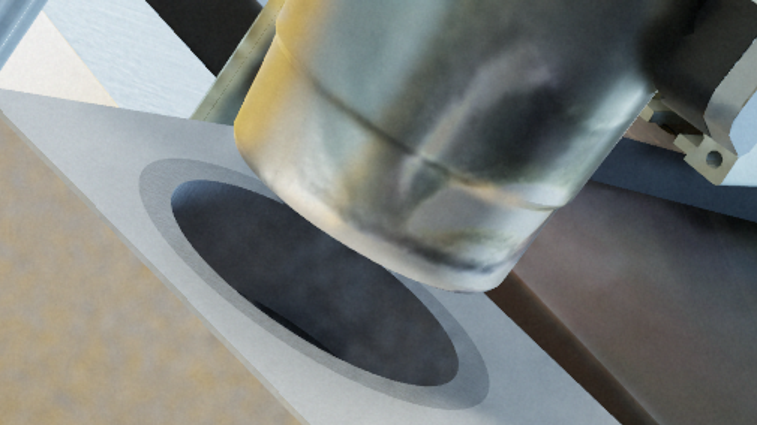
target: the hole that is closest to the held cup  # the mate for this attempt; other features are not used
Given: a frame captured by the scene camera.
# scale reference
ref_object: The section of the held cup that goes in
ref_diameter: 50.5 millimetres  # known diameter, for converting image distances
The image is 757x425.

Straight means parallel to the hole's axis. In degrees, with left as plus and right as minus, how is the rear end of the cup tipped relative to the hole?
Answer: +2°
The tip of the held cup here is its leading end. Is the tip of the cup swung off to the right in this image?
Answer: Yes.
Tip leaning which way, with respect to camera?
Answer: Toward the camera.
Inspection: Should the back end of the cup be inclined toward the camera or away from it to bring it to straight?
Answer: The back end should be inclined 2° toward the camera.
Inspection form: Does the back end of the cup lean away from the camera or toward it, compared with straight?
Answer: The back end leans 2° away from the camera.
